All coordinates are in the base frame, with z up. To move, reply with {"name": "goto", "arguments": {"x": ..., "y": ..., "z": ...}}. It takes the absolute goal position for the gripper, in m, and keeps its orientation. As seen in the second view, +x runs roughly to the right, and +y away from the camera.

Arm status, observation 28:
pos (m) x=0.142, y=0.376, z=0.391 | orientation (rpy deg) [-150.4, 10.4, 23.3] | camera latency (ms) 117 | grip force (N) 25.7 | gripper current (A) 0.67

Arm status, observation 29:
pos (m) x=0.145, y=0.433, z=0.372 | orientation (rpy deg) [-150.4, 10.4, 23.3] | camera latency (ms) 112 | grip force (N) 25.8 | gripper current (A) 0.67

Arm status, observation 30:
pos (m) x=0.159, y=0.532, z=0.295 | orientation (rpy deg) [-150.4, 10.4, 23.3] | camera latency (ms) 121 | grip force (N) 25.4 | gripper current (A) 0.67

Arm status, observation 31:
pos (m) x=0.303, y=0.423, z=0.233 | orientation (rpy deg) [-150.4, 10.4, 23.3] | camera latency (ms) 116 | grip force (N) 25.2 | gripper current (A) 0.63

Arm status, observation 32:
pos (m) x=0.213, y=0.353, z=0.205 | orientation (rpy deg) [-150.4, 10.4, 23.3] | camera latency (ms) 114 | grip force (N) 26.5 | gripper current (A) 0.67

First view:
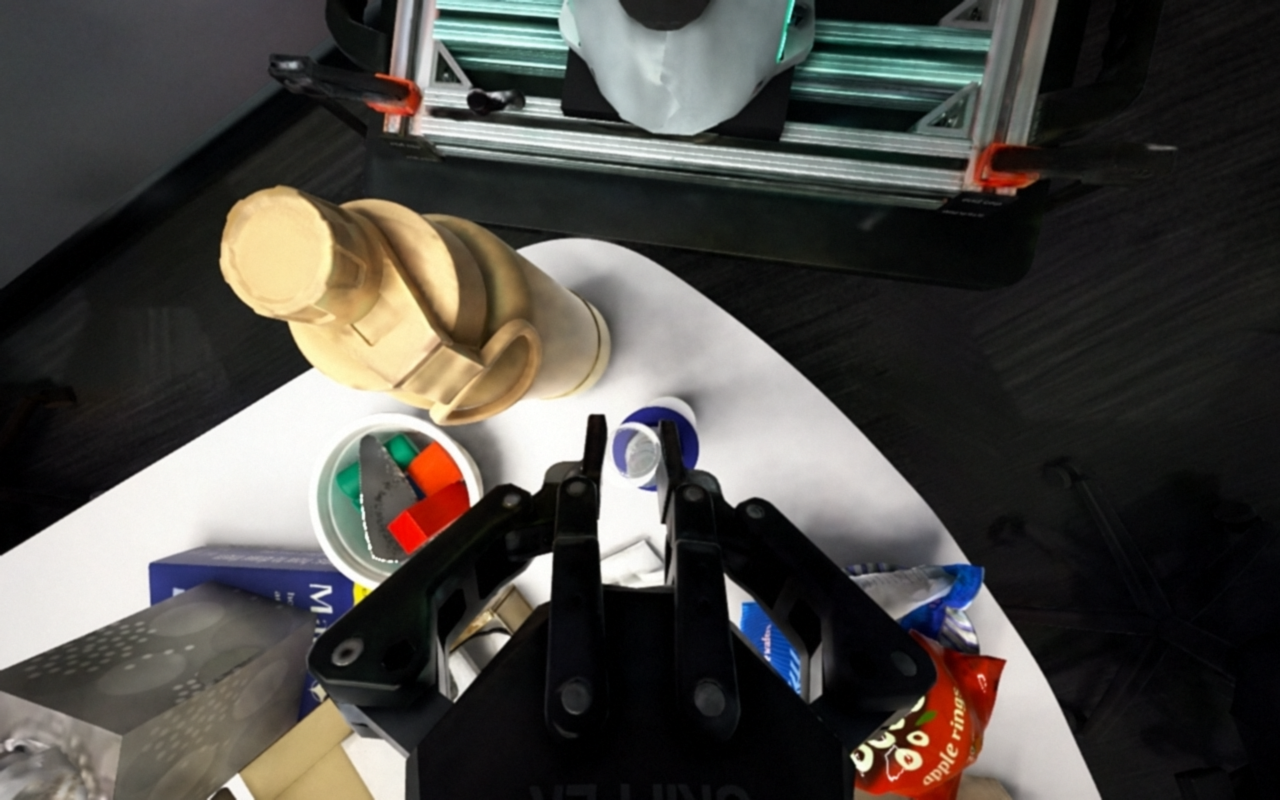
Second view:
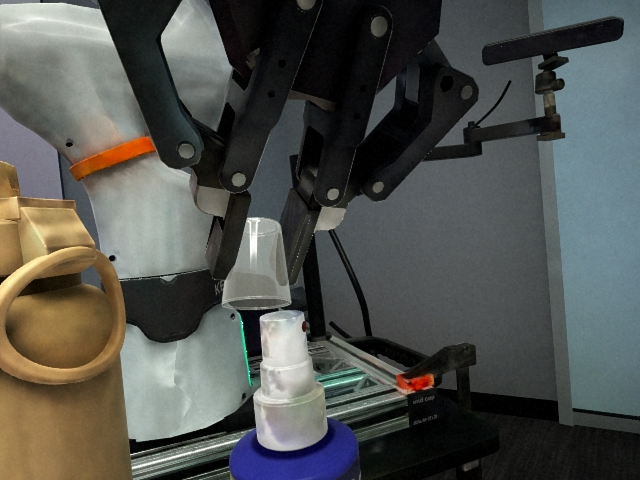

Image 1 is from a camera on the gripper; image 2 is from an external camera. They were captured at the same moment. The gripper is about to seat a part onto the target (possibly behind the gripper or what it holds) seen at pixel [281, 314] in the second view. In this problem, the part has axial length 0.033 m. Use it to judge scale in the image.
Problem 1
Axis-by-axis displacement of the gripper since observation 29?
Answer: x=0.068, y=-0.080, z=-0.167
